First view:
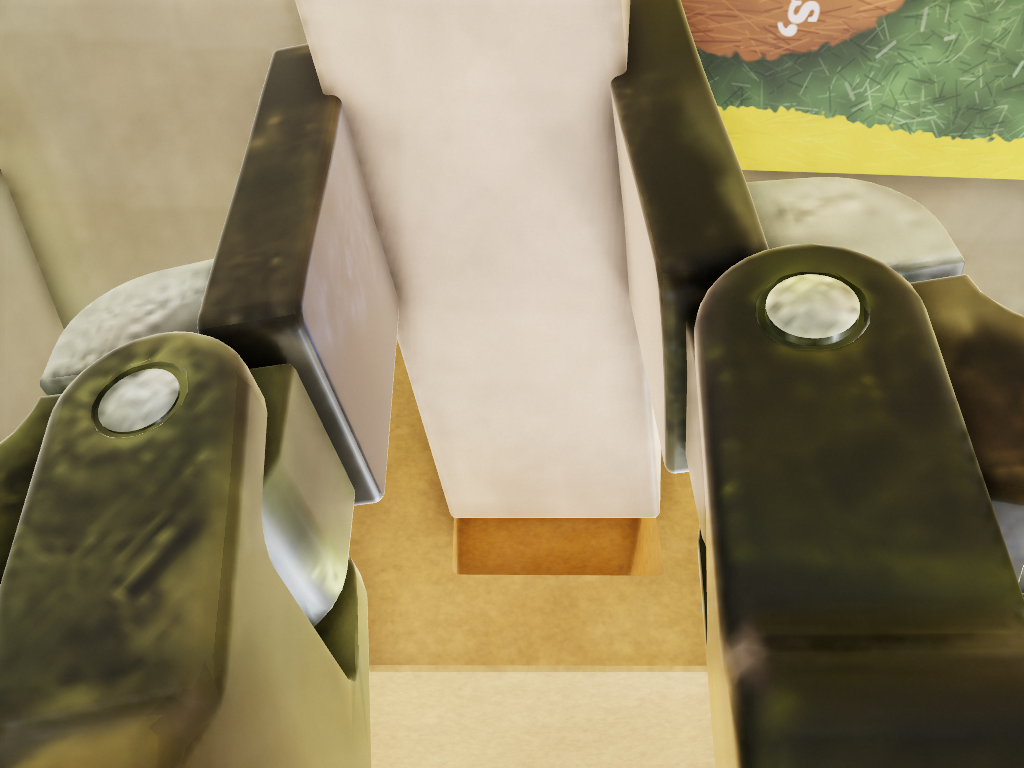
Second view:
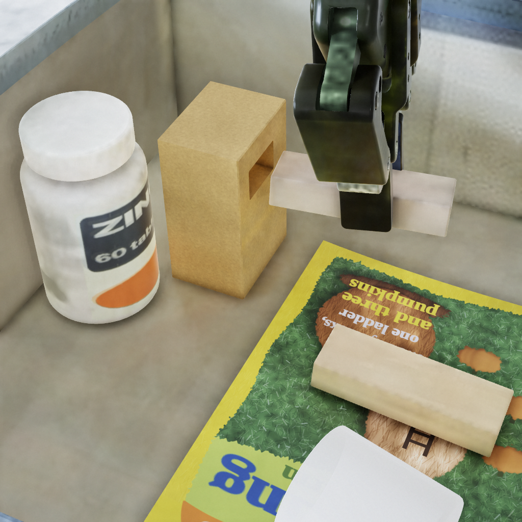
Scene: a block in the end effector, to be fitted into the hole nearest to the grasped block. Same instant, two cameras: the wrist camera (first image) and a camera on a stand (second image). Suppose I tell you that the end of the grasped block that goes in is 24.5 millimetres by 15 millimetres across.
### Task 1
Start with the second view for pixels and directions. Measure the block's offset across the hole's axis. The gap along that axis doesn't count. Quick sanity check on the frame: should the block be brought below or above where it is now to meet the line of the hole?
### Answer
Above

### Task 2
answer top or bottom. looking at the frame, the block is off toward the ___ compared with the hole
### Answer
bottom

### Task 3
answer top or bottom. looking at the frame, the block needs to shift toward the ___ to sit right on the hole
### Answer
top

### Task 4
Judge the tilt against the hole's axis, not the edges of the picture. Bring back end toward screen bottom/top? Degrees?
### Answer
Toward screen bottom, 5°

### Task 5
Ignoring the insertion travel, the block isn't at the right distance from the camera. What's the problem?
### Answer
It's too far from the camera.

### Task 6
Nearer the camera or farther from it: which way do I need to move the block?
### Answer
Nearer the camera.

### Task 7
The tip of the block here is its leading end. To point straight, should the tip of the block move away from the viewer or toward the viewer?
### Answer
away

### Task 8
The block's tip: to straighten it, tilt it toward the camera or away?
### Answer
Away, by 10°.

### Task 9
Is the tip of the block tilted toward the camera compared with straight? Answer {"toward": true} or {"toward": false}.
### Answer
{"toward": true}
